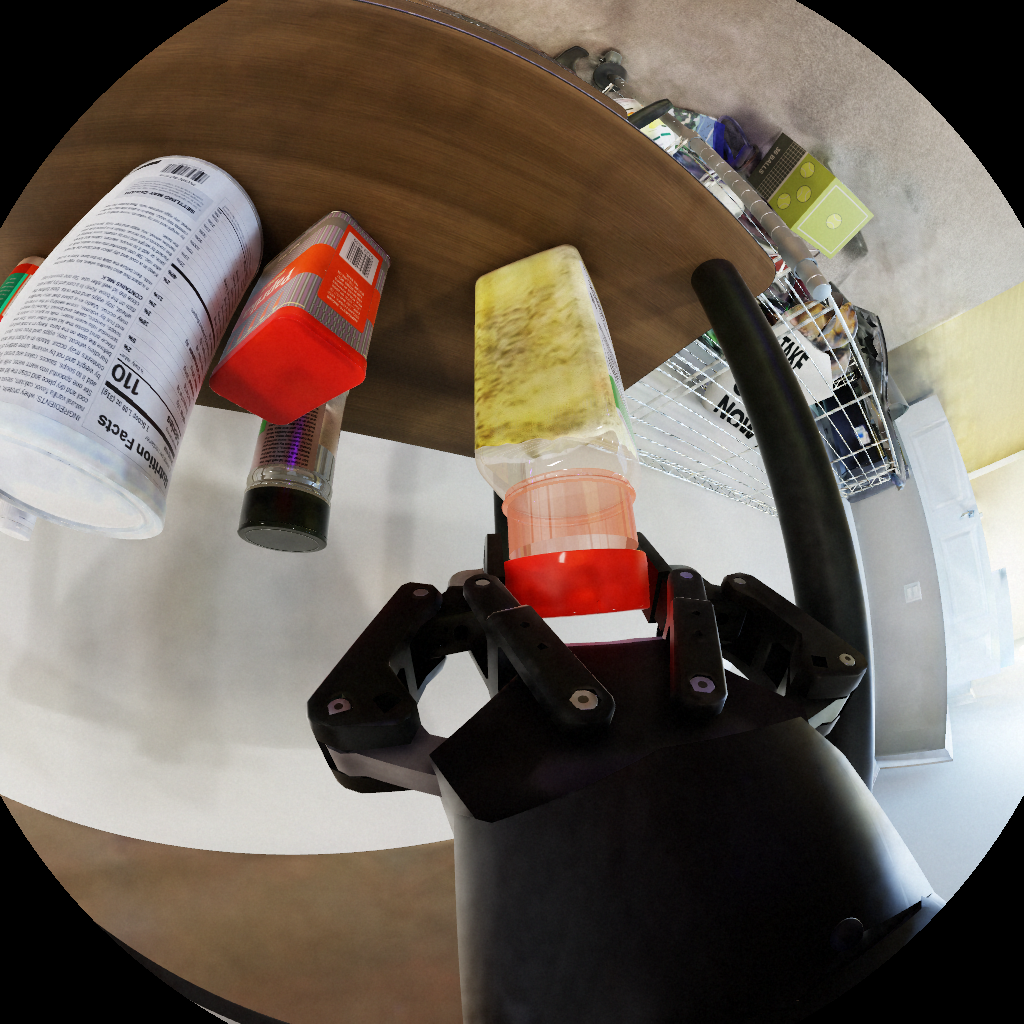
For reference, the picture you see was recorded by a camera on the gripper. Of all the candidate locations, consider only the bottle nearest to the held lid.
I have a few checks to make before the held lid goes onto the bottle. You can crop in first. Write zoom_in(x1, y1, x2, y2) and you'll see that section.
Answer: zoom_in(410, 410, 680, 680)
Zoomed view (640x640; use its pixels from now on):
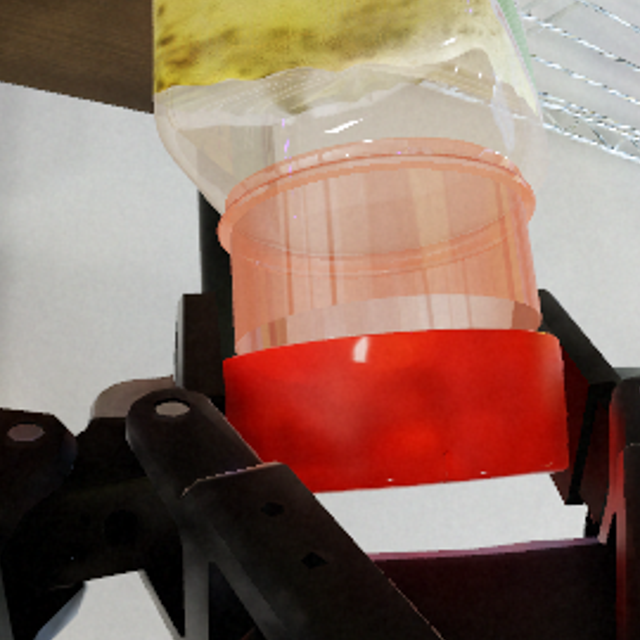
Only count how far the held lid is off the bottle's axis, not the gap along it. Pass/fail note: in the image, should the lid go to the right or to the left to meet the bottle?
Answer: To the right
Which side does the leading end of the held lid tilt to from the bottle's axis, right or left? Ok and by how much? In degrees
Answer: 1° right
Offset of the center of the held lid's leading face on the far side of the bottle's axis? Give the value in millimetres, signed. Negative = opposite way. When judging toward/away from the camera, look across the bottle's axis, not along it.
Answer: 2.1
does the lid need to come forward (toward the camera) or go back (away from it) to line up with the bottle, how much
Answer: forward, 2.1 mm
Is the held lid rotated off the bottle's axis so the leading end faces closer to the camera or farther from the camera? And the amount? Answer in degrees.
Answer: 5° closer
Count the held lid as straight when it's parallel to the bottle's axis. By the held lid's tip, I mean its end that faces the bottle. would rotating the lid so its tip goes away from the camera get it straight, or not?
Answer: yes
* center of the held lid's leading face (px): [385, 359]
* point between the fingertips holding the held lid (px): [364, 335]
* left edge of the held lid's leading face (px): [213, 373]
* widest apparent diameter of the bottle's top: 319 px
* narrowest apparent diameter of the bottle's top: 113 px
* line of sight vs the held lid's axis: 83°
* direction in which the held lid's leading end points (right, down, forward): [-0.05, -0.96, 0.26]
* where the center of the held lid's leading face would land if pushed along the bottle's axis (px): [373, 235]
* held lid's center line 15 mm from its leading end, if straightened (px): [393, 453]
